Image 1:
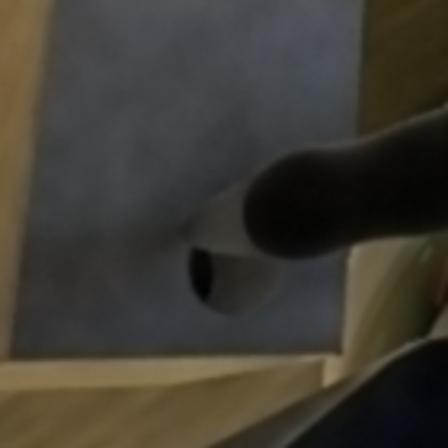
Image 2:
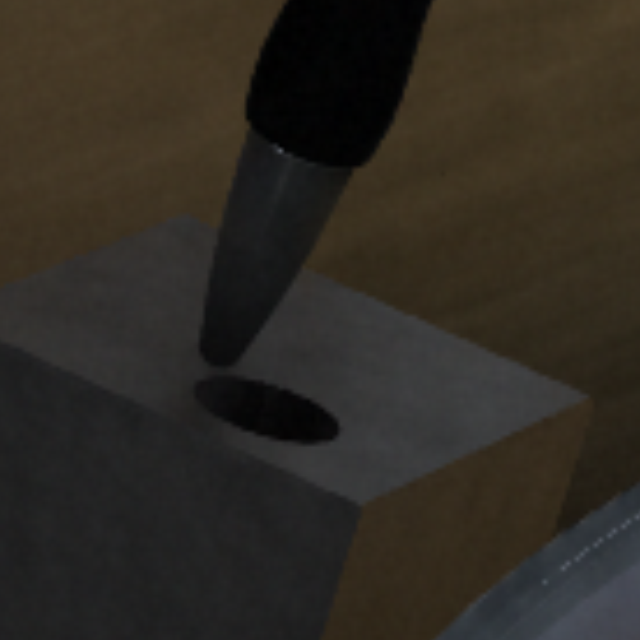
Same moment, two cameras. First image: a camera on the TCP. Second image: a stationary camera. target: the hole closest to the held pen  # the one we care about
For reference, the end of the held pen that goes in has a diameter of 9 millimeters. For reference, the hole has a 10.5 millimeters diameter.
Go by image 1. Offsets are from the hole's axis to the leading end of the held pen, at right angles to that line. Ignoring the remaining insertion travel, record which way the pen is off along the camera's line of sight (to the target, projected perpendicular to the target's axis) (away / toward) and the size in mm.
Toward, 5 mm

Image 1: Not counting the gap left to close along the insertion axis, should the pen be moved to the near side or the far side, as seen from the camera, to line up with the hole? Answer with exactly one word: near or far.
far

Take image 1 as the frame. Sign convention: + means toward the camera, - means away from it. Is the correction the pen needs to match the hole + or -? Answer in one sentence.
The correction is -.

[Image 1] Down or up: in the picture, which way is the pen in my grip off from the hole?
up

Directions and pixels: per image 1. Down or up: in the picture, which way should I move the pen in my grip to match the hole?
down

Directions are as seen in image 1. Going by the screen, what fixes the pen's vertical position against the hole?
Bring it lower

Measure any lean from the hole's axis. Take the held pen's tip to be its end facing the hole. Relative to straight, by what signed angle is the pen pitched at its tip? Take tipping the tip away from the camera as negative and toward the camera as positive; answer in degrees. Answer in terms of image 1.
+4.8°

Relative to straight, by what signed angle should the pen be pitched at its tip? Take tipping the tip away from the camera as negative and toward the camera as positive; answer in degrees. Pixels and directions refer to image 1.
-4.8°
